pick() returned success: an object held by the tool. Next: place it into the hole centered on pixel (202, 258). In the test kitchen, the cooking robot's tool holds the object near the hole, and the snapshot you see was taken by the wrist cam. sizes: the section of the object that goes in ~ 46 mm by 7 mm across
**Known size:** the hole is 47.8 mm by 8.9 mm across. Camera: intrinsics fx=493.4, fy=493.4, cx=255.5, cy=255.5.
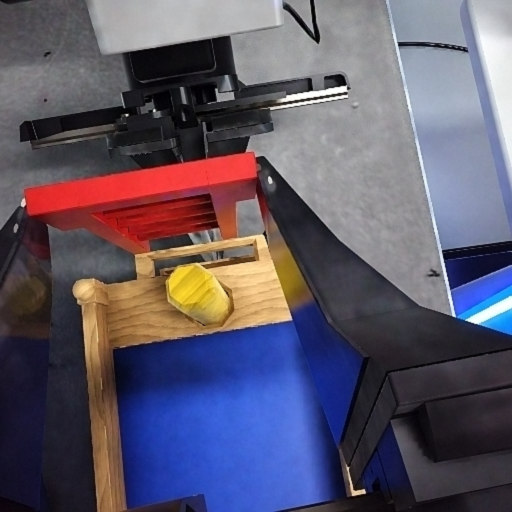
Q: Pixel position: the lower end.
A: x=186, y=239
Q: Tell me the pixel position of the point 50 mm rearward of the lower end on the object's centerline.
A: x=170, y=219
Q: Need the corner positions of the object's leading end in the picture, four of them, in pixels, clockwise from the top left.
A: x=137, y=242, x=233, y=226, x=235, y=236, x=139, y=253
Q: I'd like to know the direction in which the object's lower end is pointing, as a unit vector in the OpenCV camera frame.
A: [-0.03, 0.11, 0.99]
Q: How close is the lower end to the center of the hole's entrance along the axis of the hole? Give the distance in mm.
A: Unclear when looking along the axis: roughly 0 to 17 mm. A look from the side would settle it.
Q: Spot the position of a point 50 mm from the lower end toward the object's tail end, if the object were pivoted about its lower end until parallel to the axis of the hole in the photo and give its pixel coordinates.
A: x=162, y=205
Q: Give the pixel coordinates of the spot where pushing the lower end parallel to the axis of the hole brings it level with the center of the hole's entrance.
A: x=187, y=241
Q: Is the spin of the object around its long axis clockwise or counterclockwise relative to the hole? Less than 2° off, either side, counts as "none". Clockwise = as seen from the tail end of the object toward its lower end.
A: none
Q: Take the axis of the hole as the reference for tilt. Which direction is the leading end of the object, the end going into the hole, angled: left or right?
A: left
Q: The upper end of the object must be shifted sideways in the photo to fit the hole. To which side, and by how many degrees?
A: Left, 4°
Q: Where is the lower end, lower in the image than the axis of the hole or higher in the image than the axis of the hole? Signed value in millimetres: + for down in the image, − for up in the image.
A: -8
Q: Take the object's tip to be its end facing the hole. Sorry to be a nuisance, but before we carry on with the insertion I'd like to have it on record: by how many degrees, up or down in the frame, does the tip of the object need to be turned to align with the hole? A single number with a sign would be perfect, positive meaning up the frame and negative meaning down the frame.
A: -6°
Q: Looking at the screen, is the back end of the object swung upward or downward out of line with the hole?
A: downward
